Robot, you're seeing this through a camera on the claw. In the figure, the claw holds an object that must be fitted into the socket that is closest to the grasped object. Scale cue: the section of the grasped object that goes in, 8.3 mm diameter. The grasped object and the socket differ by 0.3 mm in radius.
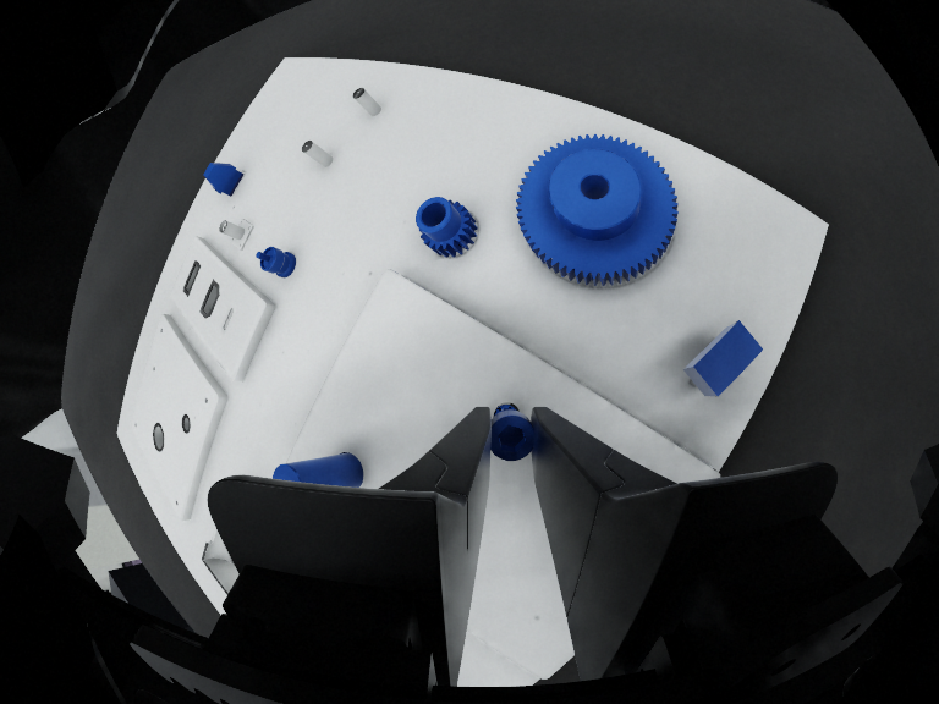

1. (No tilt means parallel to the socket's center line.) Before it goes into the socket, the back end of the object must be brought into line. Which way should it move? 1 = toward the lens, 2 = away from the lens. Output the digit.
2
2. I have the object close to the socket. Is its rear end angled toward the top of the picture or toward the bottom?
Bottom
